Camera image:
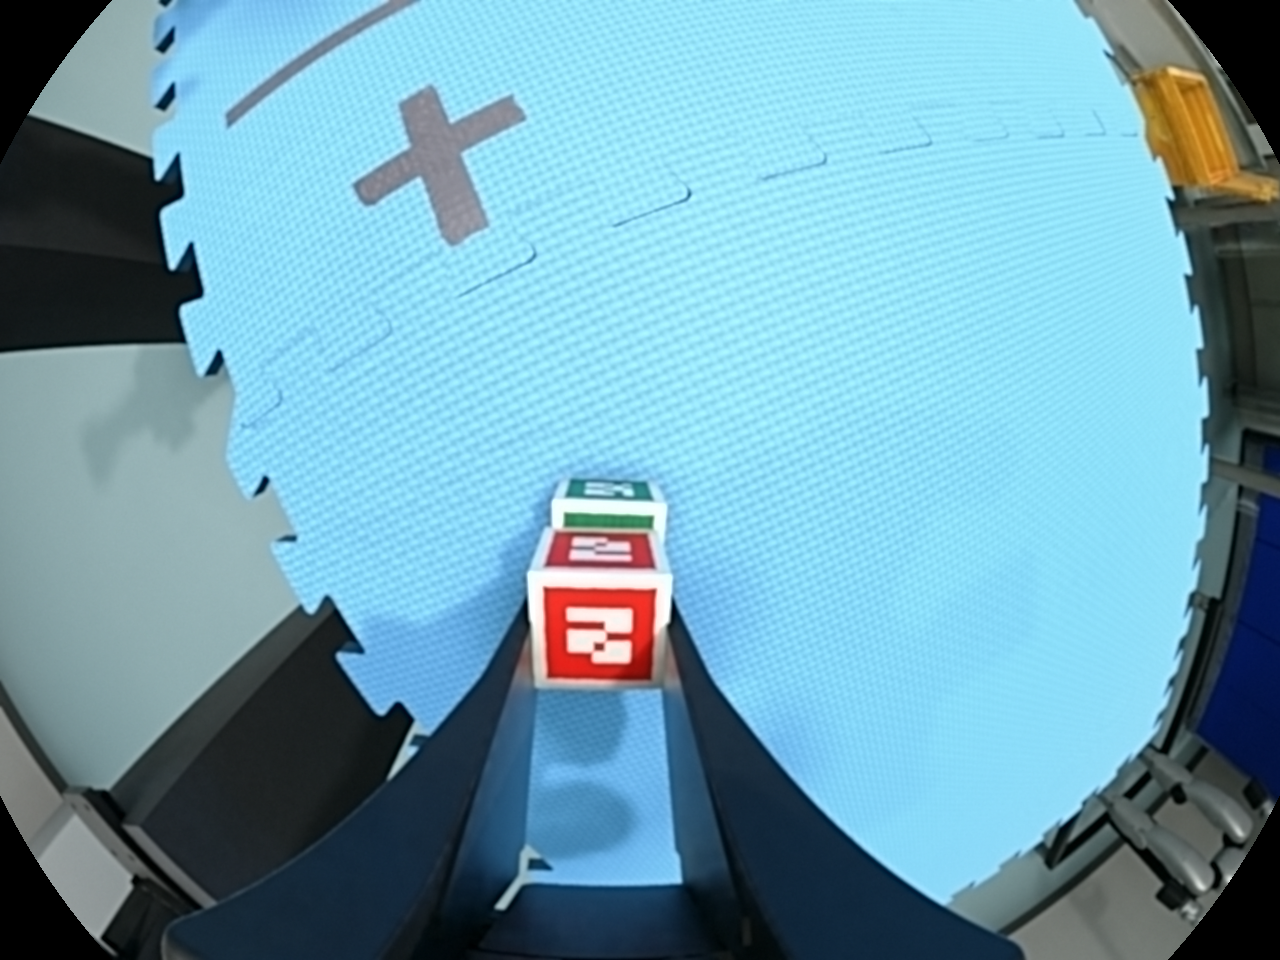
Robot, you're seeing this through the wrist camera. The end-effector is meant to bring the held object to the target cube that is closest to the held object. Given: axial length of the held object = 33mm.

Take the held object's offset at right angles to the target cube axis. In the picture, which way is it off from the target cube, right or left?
left

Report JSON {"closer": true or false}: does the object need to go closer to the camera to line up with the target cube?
{"closer": true}

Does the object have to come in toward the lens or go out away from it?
in
